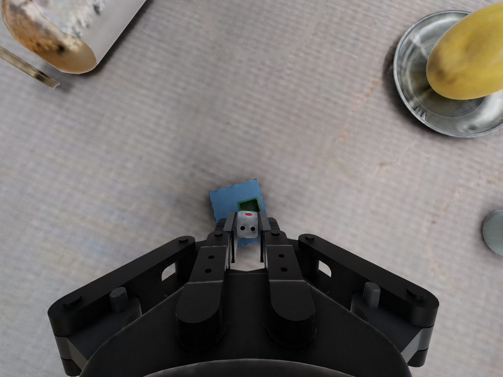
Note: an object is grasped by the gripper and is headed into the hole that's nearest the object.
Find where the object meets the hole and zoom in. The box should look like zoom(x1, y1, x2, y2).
zoom(200, 160, 300, 260)
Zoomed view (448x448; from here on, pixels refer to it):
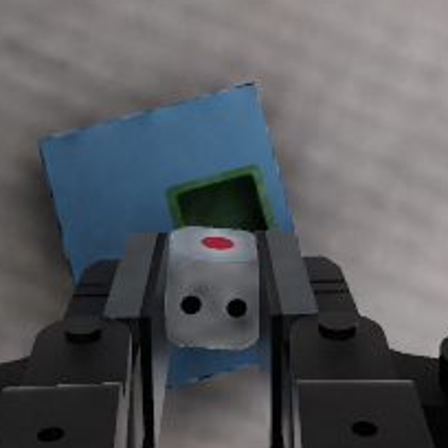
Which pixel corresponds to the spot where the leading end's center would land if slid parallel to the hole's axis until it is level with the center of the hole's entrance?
x=213, y=260
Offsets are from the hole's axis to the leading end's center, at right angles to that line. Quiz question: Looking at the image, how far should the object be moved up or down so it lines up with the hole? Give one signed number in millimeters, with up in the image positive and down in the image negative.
+7.7 mm
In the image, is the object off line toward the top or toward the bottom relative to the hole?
Toward the bottom
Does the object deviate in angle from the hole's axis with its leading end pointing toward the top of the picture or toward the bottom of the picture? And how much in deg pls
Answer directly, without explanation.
20 degrees up
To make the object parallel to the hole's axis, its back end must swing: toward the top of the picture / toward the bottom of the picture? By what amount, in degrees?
20 degrees up
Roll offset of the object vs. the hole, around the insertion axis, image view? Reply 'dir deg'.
cw 20
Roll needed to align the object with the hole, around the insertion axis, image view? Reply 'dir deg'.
ccw 20
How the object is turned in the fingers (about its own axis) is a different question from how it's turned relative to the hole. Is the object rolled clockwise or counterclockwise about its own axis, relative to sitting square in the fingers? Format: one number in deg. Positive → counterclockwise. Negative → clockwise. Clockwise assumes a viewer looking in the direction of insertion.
-6
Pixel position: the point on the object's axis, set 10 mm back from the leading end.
x=213, y=292
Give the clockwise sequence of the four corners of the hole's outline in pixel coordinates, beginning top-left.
x=173, y=194, x=252, y=172, x=274, y=252, x=194, y=274
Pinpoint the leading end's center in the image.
x=212, y=268
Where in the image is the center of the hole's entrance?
x=224, y=223
